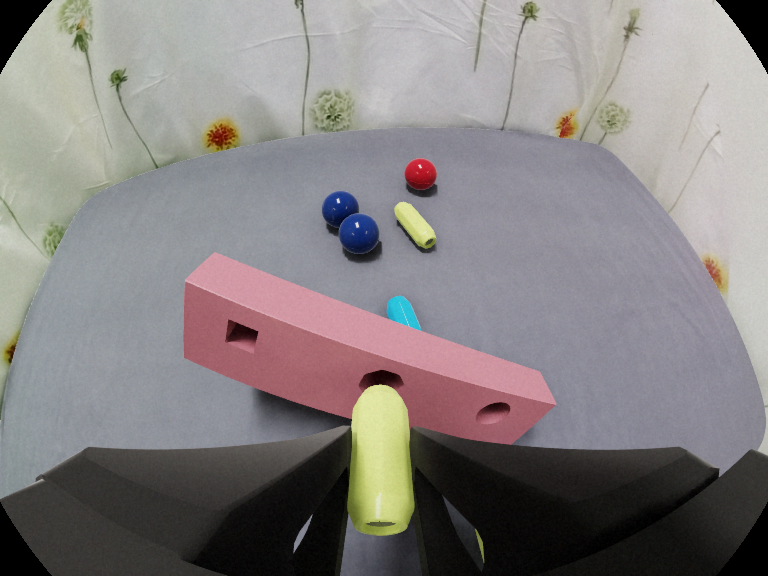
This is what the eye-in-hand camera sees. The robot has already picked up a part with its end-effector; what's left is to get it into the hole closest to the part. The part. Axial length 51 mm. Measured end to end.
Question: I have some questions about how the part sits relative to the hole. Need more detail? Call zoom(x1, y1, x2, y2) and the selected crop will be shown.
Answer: zoom(200, 226, 550, 576)
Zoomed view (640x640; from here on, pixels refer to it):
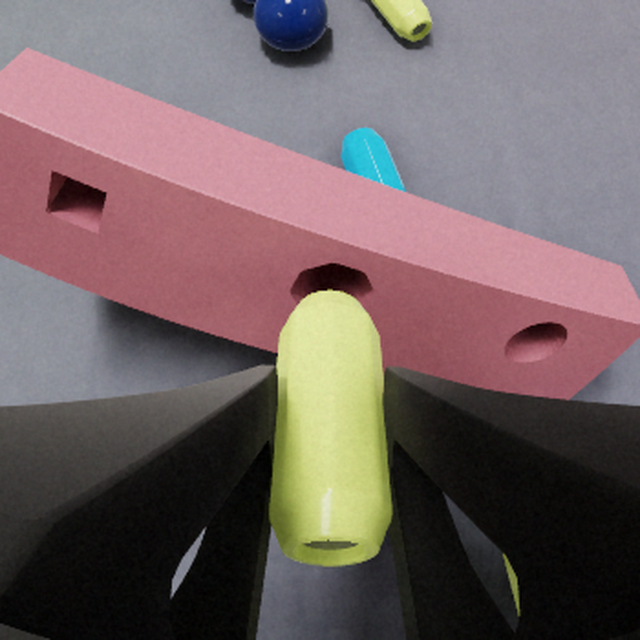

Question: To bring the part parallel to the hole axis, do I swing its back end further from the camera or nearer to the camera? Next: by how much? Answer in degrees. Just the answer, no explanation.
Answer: further, 6 degrees

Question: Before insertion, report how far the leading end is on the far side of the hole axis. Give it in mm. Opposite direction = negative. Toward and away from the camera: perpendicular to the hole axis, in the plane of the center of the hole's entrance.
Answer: -11.0
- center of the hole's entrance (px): [332, 292]
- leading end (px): [329, 313]
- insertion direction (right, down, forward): [-0.01, -0.49, 0.87]
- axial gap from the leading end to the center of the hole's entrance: 15.8 mm
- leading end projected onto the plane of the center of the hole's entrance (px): [329, 259]
